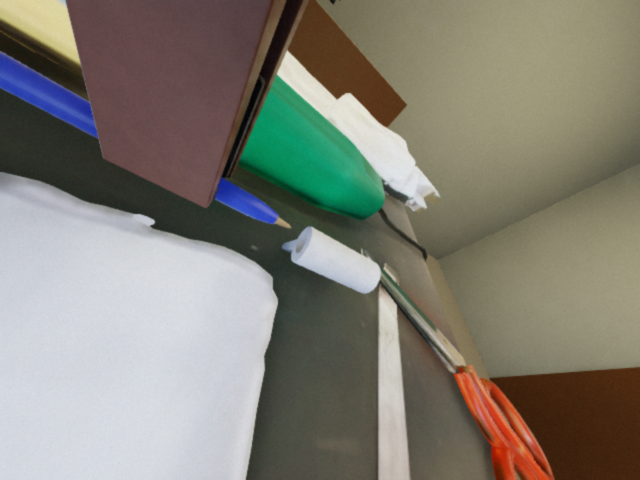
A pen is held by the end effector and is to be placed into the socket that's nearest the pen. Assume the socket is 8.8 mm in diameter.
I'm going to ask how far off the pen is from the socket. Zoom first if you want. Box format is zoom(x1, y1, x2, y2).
zoom(240, 190, 340, 290)
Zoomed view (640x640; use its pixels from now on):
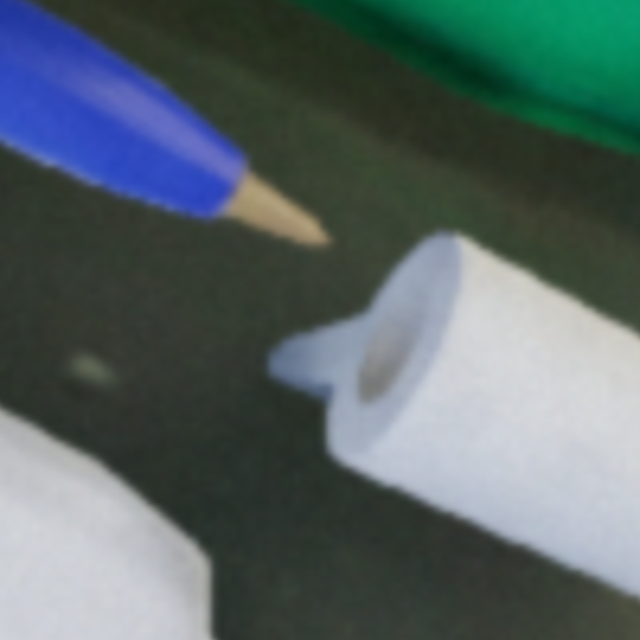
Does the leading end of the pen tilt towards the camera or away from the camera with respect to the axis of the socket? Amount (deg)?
0°
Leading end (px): (333, 245)
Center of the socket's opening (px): (391, 344)
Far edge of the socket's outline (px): (374, 333)
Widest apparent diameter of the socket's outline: 133 px
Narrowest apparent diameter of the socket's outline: 43 px
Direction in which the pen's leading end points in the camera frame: [0.80, 0.44, 0.39]
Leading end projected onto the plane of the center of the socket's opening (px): (411, 286)
